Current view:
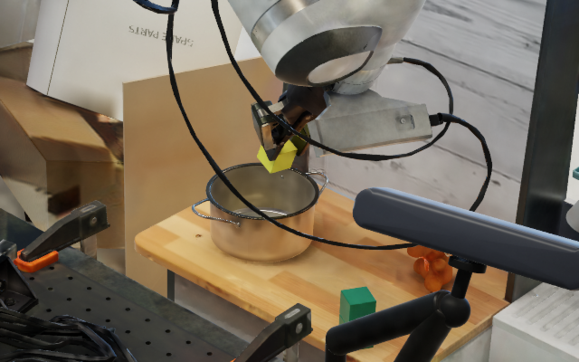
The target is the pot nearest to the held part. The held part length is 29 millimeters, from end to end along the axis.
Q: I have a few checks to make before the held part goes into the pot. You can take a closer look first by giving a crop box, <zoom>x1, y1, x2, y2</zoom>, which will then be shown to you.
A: <zoom>180, 80, 370, 270</zoom>
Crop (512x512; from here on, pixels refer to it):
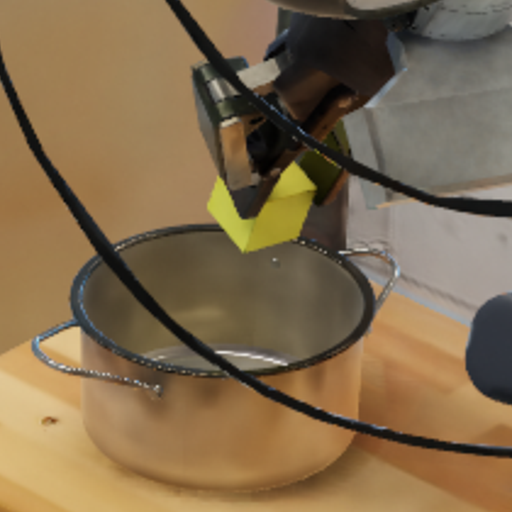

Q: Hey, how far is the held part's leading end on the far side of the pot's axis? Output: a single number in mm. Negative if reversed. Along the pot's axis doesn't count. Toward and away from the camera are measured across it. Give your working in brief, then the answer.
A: Leading end at x=252, y=223, pot at x=223, y=296
Gap along the axis ≈ 31.5 mm
Pushed straight in, it lands at x=250, y=288
Its miss has a component of 9.2 px to the far side
Scale that way ≈ 1.18 px/mm
Offset = 9.2 / 1.18 = 7.8 mm
Answer: 7.8

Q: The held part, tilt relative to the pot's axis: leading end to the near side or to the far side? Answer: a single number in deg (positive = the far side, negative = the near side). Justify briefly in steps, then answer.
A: Leading end at x=252, y=223
10 mm back along its center line: x=258, y=206
If it were straight, that would be at x=252, y=202
The difference has a component of 2.5 px to the near side
At about 1.15 px/mm, that's 2.5 / 1.15 = 2.2 mm
Its rear end leans asin(2.2 / 10) = 13° that way, so its leading end points to the far side
Answer: 13

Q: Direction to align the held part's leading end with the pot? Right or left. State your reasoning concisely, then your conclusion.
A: Leading end at x=252, y=223, pot at x=223, y=296
Gap along the axis ≈ 31.5 mm
Pushed straight in, it lands at x=250, y=288
Its miss has a component of 26.7 px right
Scale that way ≈ 2.37 px/mm
Offset = 26.7 / 2.37 = 11.3 mm
Answer: Left

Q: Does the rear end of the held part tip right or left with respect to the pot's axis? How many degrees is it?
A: Right, 14 deg

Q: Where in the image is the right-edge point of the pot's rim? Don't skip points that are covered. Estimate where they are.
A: x=365, y=300

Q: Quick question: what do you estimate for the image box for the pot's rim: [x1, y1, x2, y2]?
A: [81, 227, 364, 369]

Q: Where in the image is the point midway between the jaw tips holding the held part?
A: x=277, y=196

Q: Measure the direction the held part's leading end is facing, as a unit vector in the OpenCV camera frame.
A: [-0.27, 0.70, 0.66]
